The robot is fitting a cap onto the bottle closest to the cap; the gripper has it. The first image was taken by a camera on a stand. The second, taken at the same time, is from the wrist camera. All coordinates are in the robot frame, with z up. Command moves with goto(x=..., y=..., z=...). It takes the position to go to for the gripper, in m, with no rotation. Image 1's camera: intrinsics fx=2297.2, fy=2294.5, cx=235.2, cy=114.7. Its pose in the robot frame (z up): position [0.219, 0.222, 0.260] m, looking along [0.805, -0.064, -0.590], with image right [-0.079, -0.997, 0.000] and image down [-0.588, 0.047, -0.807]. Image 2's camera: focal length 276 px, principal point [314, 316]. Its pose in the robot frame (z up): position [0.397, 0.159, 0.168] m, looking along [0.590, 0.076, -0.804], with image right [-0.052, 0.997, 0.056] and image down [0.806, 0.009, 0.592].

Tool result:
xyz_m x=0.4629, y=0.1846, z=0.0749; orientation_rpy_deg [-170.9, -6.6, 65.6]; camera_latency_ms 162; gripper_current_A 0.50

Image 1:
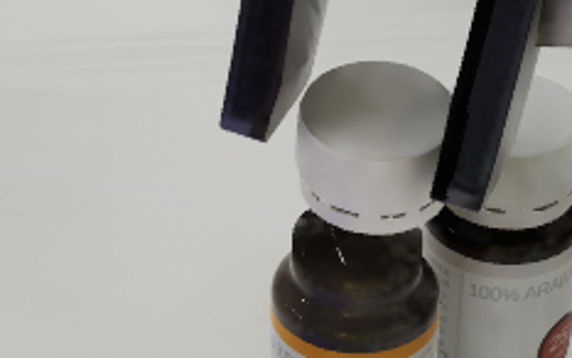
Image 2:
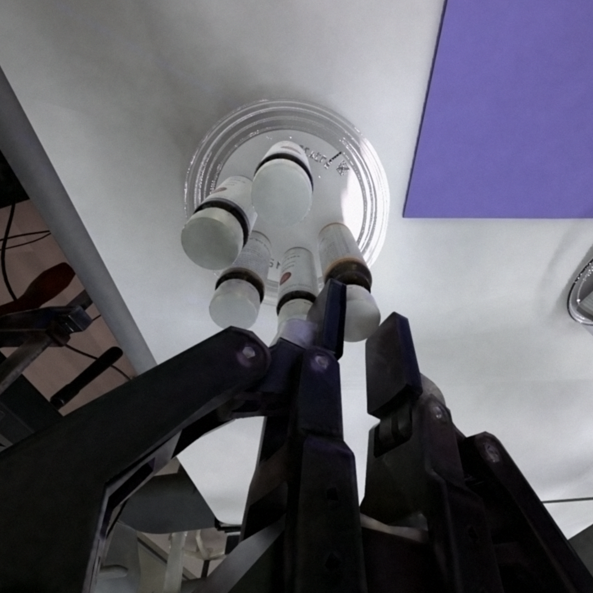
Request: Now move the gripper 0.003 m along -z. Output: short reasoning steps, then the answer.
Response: Now at x=0.4629, y=0.1846, z=0.0749
Move by x=0.0000, y=0.0000, z=-0.0030
x: 0.4629 + 0.0000 = 0.4629
y: 0.1846 + 0.0000 = 0.1846
z: 0.0749 - 0.0030 = 0.0719
Answer: goto(x=0.4629, y=0.1846, z=0.0719)
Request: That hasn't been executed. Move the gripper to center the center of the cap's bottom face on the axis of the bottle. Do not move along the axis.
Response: goto(x=0.4620, y=0.1867, z=0.0749)
